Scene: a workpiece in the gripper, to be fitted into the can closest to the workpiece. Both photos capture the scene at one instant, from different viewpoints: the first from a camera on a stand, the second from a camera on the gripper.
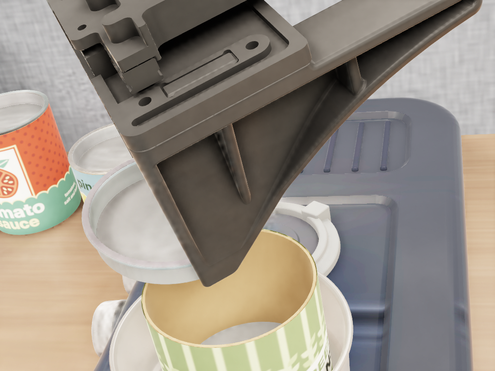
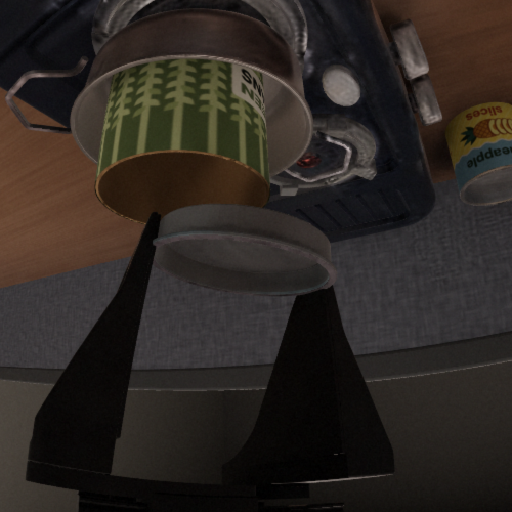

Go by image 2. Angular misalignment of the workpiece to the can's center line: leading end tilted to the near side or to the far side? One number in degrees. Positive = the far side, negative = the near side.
0
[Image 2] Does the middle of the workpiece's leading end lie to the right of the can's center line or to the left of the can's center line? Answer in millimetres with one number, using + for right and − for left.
21.7
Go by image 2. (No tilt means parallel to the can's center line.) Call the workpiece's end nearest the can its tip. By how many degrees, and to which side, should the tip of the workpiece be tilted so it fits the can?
9° to the left
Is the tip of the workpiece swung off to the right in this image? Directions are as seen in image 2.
Yes.
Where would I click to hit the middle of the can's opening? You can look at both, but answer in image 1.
[228, 282]
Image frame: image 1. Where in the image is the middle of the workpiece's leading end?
[176, 224]
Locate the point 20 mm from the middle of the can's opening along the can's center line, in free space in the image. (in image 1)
[217, 238]
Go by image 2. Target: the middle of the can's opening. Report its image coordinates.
[182, 196]
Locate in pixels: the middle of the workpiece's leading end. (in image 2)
[244, 241]
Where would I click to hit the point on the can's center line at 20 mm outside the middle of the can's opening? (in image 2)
[180, 249]
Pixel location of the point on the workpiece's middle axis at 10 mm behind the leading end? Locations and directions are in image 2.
[240, 269]
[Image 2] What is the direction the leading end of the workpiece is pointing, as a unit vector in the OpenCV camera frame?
[0.11, -0.92, 0.38]
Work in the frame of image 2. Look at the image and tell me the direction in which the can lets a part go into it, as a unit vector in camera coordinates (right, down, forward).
[-0.04, -0.93, 0.37]
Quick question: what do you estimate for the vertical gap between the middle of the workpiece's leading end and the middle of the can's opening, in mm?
17.5
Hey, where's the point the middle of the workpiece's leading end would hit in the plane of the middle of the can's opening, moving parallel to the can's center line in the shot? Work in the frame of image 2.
[243, 195]
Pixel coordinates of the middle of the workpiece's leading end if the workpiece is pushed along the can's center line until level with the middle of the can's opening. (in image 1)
[186, 262]
